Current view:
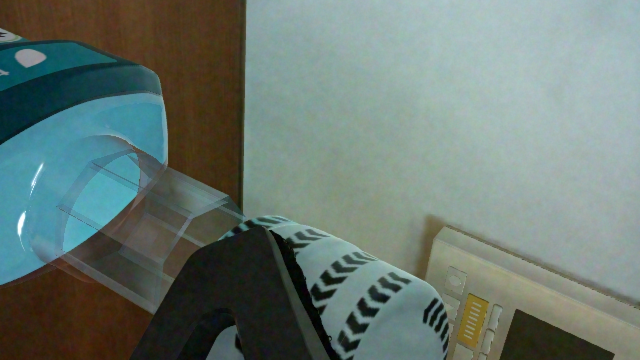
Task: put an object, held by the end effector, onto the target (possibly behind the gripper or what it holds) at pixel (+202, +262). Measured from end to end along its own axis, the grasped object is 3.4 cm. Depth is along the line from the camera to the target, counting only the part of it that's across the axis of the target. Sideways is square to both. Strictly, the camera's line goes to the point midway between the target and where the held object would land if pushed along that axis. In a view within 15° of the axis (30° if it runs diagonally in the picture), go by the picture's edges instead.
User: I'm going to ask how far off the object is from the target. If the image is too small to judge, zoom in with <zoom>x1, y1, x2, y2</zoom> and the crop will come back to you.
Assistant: <zoom>70, 20, 410, 360</zoom>
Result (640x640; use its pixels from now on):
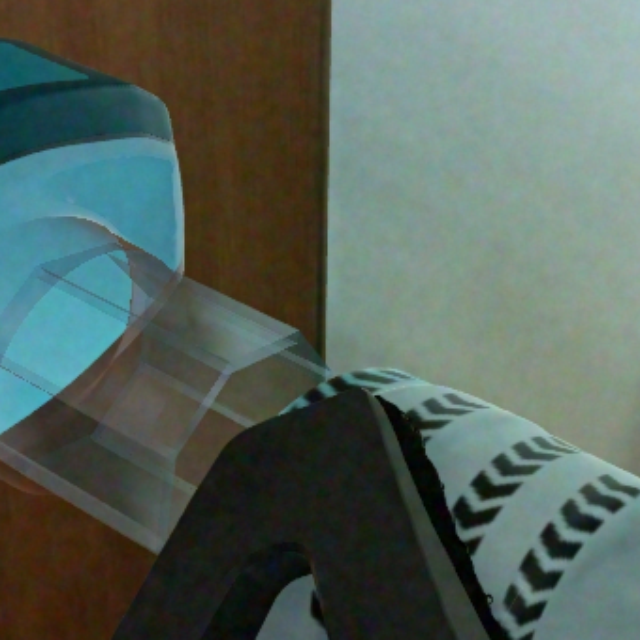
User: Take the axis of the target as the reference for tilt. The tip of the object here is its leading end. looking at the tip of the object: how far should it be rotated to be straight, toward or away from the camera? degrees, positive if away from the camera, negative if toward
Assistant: -19°
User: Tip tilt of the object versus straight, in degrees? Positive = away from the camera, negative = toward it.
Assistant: +19°
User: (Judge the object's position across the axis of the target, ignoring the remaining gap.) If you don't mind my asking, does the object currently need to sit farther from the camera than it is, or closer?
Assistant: closer
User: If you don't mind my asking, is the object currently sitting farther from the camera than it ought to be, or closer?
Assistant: farther
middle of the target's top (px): [249, 457]
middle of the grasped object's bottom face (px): [339, 525]
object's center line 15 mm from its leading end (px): [444, 585]
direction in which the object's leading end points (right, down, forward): [-0.69, -0.24, 0.68]
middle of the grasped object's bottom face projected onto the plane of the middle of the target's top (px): [256, 480]
